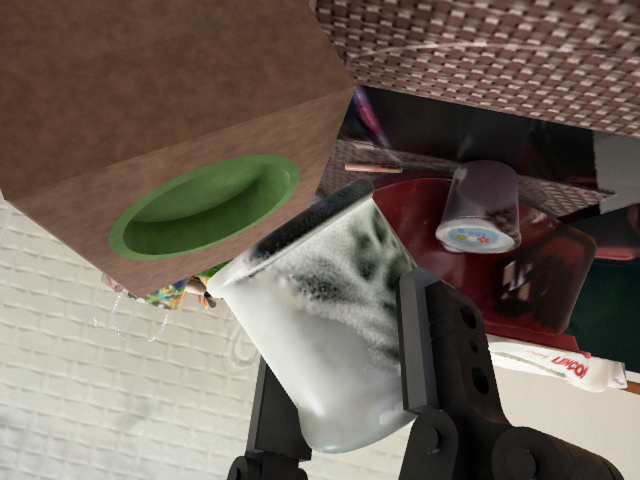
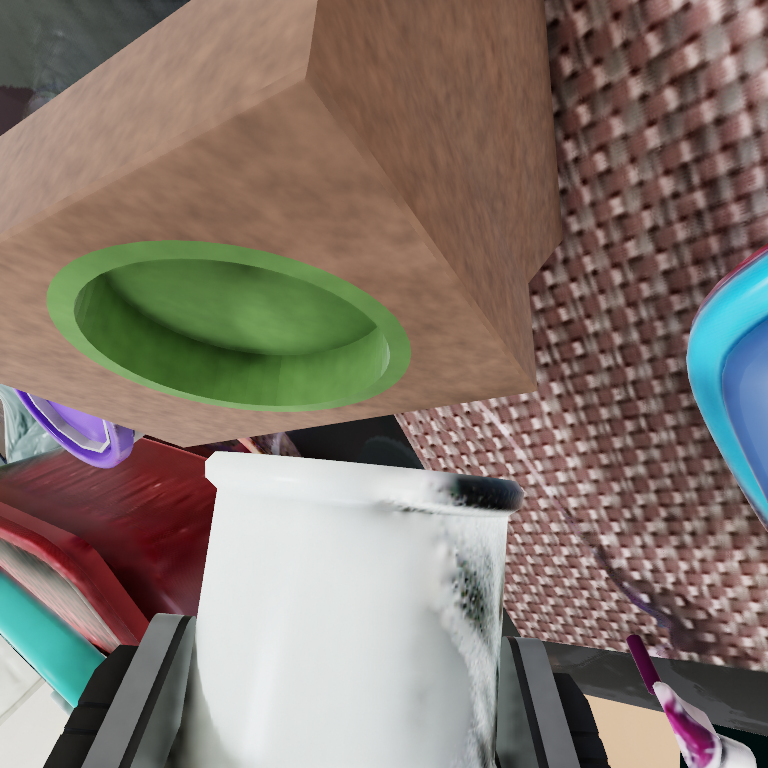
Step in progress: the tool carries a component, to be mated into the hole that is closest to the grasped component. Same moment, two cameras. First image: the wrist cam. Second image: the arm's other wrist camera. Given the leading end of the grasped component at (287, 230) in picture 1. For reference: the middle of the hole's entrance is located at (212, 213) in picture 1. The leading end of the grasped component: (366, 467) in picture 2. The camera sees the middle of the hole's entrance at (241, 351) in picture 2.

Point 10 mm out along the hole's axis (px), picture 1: (223, 235)
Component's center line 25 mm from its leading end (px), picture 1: (328, 292)
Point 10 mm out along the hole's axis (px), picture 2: (234, 392)
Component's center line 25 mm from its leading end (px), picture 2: (353, 591)
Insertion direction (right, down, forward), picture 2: [0.04, -0.91, 0.41]
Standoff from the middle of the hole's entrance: 24.5 mm
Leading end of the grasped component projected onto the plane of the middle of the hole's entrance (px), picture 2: (372, 364)
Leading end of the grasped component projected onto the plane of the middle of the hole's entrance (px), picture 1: (256, 169)

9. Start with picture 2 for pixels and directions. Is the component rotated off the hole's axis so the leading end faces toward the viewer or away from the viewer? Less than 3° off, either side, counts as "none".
Toward

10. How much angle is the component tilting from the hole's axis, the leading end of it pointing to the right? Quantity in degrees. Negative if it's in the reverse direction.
1

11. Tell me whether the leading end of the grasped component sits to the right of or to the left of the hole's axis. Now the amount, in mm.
Right, 29.7 mm

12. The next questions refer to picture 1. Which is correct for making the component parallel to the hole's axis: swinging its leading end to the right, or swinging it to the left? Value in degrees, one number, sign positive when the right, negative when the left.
9

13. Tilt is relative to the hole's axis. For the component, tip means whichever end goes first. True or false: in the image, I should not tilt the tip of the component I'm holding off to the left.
True

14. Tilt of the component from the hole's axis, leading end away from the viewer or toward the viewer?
Toward
